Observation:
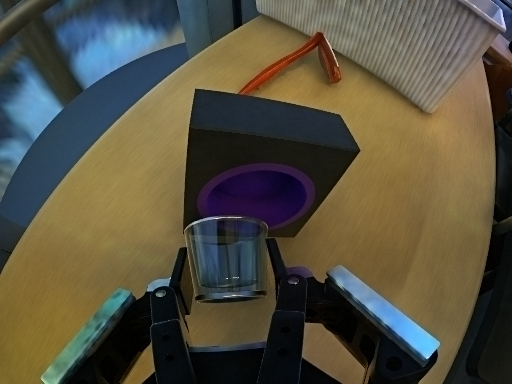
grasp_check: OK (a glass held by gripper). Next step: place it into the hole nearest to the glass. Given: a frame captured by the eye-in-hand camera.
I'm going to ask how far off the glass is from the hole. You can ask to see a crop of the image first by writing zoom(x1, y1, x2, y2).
zoom(90, 100, 330, 340)
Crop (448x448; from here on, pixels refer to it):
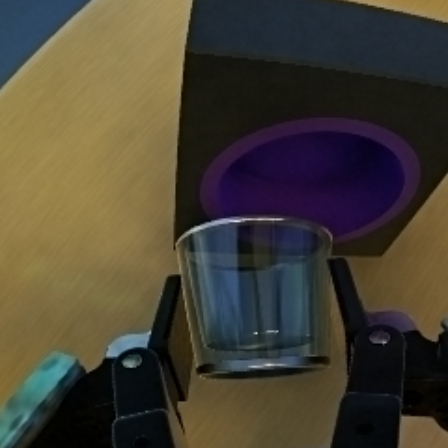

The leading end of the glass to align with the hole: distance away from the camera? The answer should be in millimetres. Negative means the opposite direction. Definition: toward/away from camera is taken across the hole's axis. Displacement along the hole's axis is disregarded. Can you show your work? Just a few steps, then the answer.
Leading end at (254, 245), hole at (311, 195)
Gap along the axis ≈ 4.9 mm
Pushed straight in, it lands at (253, 232)
Its miss has a component of 31.5 px farther from the camera
Scale that way ≈ 1.74 px/mm
Offset = 31.5 / 1.74 = 18.1 mm
So: -18.1

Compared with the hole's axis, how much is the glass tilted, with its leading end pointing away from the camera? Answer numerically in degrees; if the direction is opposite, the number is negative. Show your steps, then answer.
If it were straight, the glass would be seen about 62° from end-on
It's seen about 70° from end-on
Its rear end leans 70 - 62 = 8° farther from the camera, so its leading end points closer to the camera
So: -8

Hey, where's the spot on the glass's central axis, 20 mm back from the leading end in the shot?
(258, 307)

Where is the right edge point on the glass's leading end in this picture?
(331, 238)

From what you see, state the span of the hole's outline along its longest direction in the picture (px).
189

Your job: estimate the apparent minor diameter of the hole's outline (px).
108

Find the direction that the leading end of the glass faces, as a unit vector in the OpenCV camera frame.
[-0.11, -0.87, 0.48]

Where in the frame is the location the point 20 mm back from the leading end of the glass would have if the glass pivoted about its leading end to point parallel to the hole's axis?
(257, 304)

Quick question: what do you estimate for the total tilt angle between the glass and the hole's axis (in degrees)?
8
